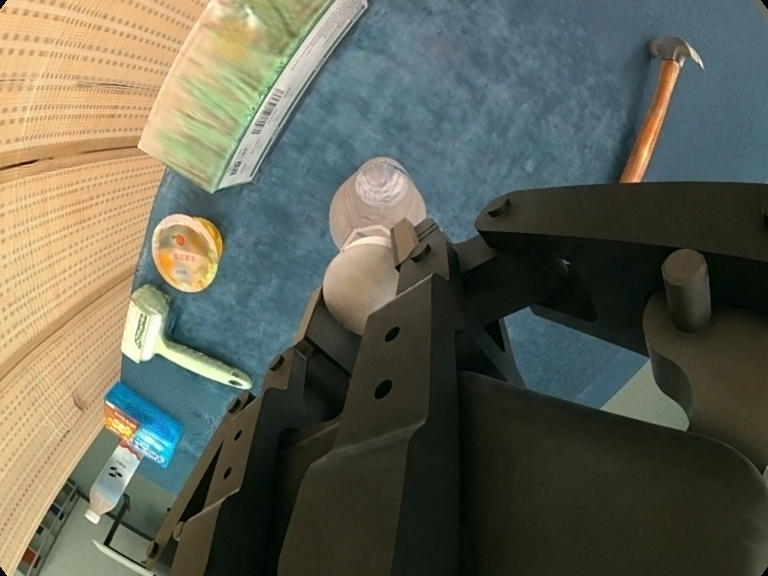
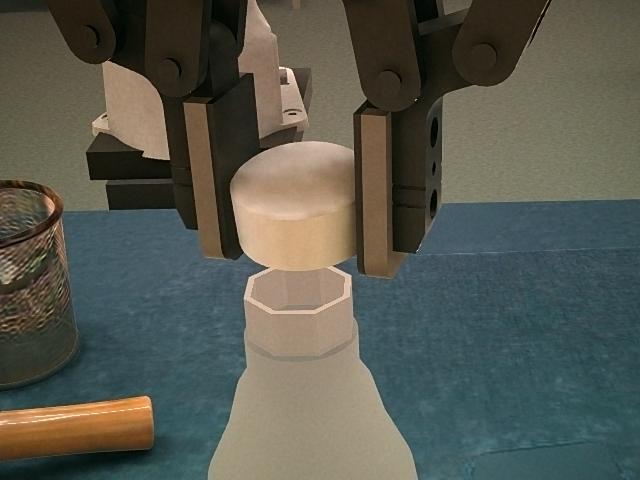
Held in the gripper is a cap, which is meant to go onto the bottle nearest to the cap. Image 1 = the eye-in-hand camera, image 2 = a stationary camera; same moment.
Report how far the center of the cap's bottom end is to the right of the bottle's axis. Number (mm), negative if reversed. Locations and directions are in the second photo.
+2.9
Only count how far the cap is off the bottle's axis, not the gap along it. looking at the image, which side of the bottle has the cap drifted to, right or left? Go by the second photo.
right
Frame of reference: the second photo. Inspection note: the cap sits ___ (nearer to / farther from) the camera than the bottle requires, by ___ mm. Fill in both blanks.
Farther from, 3.2 mm
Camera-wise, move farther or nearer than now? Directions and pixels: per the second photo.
Nearer
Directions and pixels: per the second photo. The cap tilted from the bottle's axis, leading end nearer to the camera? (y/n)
No
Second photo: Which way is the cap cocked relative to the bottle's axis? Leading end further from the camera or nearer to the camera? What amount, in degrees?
Further, 8 degrees
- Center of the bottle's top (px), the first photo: (373, 256)
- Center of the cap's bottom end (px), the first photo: (376, 279)
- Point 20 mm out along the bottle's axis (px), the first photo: (370, 277)
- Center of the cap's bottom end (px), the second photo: (307, 228)
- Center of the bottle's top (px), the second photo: (298, 286)
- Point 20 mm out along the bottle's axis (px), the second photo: (292, 205)
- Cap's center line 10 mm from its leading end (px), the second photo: (302, 191)
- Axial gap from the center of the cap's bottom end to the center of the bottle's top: 12.6 mm
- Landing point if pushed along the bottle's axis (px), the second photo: (310, 278)
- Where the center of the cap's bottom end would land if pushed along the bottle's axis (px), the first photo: (377, 266)
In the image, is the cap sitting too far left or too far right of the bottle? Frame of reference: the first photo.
Right
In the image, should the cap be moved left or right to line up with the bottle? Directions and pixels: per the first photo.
Left
